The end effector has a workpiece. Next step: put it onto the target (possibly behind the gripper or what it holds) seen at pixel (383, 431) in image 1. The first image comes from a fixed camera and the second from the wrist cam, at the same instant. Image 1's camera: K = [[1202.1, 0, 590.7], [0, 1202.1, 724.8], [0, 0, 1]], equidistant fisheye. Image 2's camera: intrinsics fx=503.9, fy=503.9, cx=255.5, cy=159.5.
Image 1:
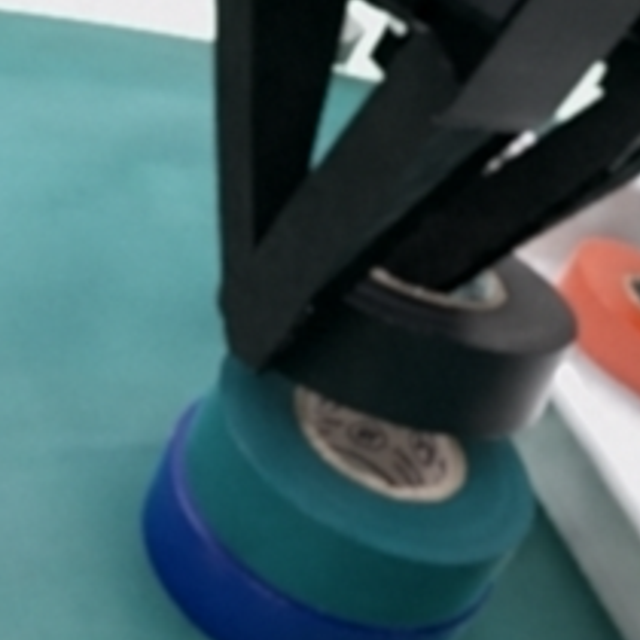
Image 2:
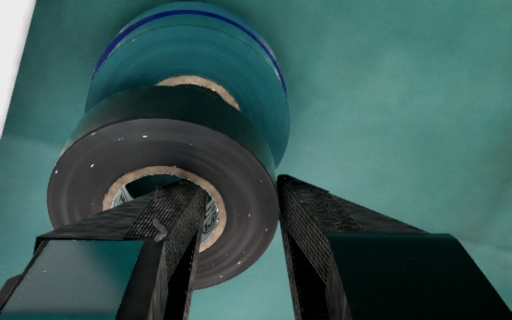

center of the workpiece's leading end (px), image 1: [381, 340]
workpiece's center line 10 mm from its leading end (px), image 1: [400, 298]
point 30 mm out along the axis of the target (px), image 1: [457, 314]
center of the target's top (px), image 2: [189, 128]
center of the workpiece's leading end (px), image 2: [171, 179]
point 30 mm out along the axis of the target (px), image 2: [183, 168]
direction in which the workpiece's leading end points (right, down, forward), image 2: [-0.04, -0.57, 0.82]
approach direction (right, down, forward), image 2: [-0.06, -0.44, 0.90]
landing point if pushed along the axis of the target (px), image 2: [173, 164]
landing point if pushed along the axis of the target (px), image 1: [357, 382]

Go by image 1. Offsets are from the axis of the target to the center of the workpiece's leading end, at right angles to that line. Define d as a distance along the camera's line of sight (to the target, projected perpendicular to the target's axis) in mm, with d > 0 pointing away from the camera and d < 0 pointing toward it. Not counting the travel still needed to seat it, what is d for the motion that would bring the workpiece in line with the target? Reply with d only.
-11.2

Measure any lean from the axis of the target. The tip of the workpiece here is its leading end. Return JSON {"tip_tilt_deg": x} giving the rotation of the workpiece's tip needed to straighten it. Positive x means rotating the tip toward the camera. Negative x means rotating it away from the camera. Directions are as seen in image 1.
{"tip_tilt_deg": -4.9}

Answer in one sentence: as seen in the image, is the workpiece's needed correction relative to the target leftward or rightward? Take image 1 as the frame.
Its needed correction is rightward.

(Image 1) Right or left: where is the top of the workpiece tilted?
left
